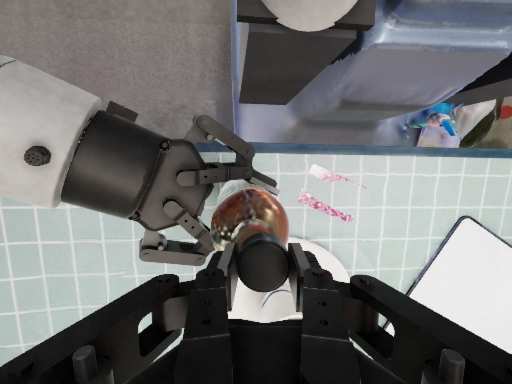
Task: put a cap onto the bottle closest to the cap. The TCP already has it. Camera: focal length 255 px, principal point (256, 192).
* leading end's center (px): (263, 257)
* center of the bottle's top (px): (255, 249)
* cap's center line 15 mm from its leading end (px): (263, 266)
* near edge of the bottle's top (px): (250, 230)
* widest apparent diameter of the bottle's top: 40 px
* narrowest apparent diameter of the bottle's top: 38 px
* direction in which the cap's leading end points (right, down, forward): [0.01, -0.10, 1.00]
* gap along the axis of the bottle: 4.4 mm
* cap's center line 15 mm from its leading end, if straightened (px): (266, 267)
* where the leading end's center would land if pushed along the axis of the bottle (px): (262, 254)
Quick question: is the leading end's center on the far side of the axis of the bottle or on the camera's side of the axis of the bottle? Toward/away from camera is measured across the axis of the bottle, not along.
far side
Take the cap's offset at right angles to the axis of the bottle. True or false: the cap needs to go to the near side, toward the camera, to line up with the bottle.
True
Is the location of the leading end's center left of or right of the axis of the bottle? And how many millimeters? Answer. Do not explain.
right, 3.2 mm
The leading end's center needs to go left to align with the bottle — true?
yes
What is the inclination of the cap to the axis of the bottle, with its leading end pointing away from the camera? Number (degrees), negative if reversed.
4.0
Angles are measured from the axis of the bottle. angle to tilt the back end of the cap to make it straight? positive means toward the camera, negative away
-4.0°
